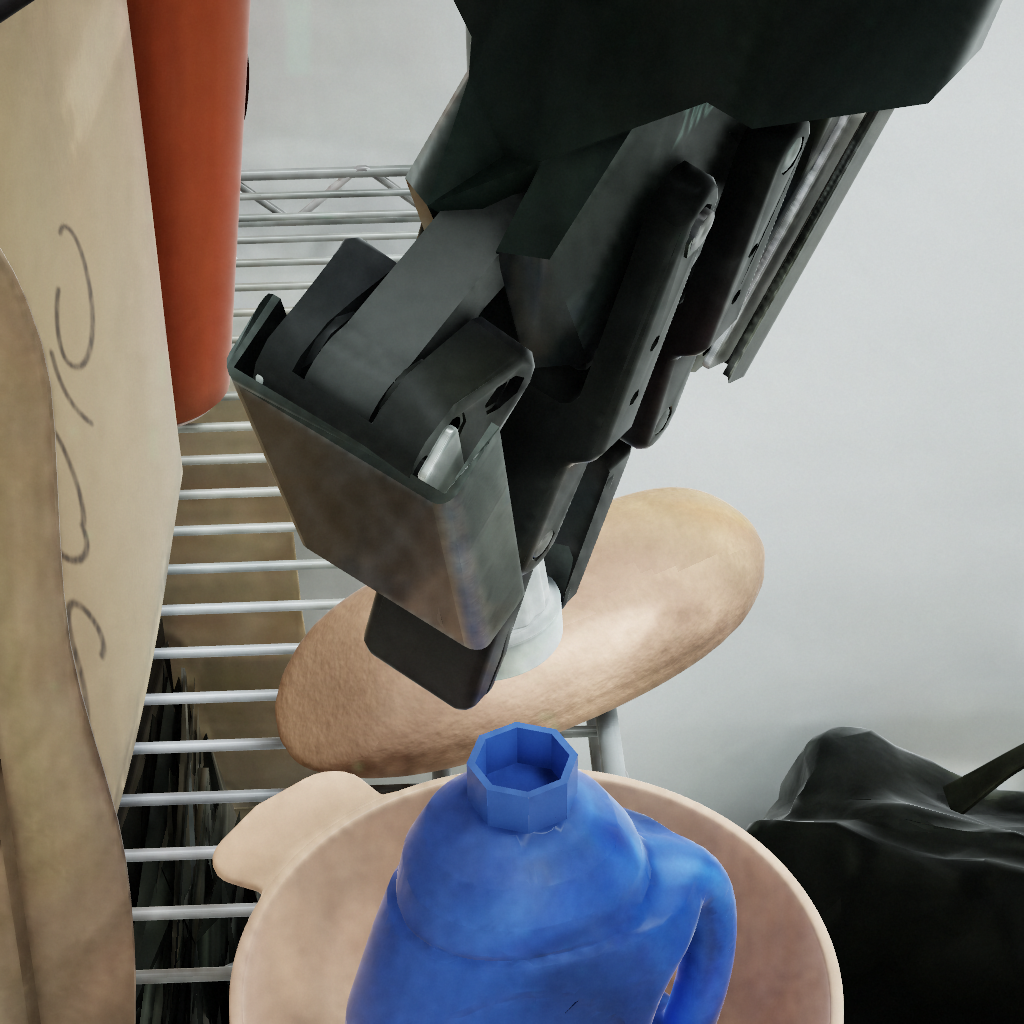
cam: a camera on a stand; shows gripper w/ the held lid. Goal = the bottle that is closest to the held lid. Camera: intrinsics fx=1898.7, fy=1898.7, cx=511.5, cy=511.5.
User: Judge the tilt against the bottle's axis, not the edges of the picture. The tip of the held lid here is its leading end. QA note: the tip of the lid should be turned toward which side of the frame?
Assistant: Left
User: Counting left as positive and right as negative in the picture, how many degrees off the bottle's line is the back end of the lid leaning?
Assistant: 6°
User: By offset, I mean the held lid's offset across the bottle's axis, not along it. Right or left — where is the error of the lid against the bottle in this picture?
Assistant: Left
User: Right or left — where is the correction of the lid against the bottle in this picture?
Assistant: Right
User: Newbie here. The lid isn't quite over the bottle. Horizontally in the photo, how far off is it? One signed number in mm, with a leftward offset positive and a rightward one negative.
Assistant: +5.1 mm
